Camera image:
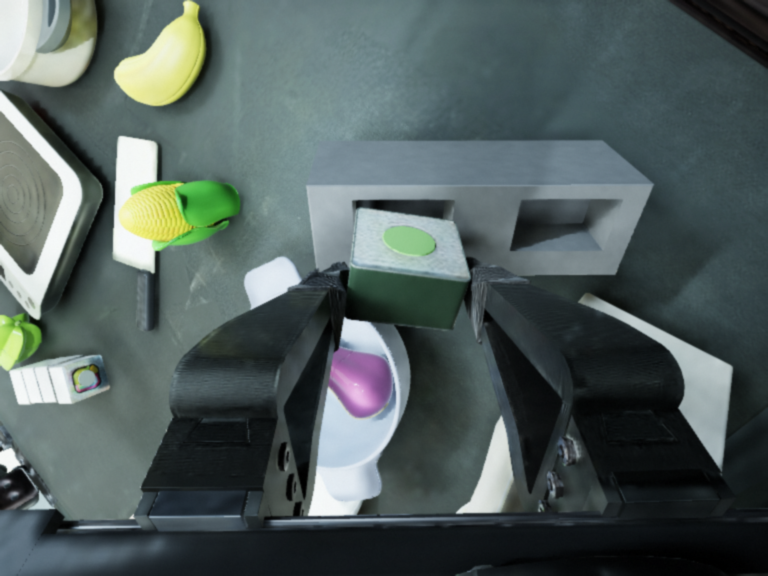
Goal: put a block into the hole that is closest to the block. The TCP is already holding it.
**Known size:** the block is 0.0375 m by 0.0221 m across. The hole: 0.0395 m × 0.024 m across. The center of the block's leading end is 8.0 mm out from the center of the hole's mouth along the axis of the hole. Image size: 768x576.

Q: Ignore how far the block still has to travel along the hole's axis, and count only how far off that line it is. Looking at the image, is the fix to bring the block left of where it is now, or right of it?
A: The fix is to bring it right.
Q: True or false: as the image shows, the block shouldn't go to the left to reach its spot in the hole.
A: True
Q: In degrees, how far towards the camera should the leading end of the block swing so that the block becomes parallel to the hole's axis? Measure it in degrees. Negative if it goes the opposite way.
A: 1
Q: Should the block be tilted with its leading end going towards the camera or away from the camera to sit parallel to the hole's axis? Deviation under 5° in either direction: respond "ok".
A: ok
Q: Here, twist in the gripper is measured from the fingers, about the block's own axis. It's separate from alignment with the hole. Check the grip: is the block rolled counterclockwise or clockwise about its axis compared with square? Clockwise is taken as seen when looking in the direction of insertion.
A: clockwise
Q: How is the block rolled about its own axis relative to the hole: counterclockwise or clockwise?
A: clockwise
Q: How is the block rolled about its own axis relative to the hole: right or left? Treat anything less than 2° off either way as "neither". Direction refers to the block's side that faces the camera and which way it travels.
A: right
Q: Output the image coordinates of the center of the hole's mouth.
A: (402,226)
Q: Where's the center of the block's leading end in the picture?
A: (401,238)
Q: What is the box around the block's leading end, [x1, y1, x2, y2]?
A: [350, 206, 455, 266]
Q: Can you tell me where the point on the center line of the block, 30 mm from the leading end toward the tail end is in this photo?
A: (404,285)
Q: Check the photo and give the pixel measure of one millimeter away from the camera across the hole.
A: 2.2
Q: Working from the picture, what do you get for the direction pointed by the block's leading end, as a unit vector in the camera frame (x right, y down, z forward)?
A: [0.00, -0.61, 0.79]
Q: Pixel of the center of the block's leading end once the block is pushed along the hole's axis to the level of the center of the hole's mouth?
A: (400,227)
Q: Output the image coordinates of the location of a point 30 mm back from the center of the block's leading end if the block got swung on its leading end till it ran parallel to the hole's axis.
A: (405,286)
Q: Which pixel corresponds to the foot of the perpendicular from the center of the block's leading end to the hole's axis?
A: (403,237)
